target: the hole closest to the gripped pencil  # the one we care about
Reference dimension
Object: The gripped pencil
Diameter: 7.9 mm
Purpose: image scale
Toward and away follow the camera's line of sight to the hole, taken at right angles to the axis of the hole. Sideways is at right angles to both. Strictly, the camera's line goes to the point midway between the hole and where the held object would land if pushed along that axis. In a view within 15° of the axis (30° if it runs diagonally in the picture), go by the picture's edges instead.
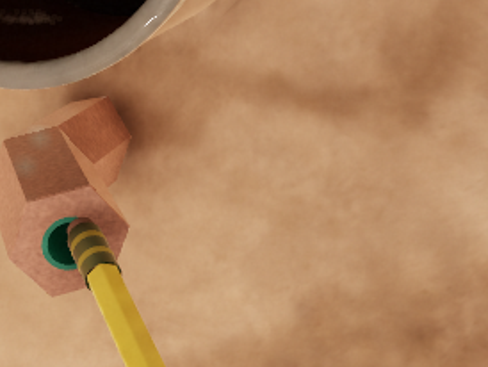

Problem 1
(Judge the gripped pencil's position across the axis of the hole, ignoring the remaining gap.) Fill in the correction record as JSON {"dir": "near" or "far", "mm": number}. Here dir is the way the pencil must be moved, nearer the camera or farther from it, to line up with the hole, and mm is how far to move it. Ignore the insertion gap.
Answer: {"dir": "far", "mm": 3.3}

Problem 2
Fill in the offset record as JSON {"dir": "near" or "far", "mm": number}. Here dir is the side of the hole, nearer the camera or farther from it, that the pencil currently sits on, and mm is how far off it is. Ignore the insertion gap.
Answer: {"dir": "near", "mm": 3.3}

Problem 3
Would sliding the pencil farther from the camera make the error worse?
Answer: No

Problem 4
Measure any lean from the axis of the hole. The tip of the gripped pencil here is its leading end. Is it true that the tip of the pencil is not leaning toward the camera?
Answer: No

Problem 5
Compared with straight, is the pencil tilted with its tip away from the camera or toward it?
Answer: It's tilted with its tip toward the camera.

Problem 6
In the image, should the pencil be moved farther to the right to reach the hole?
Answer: No
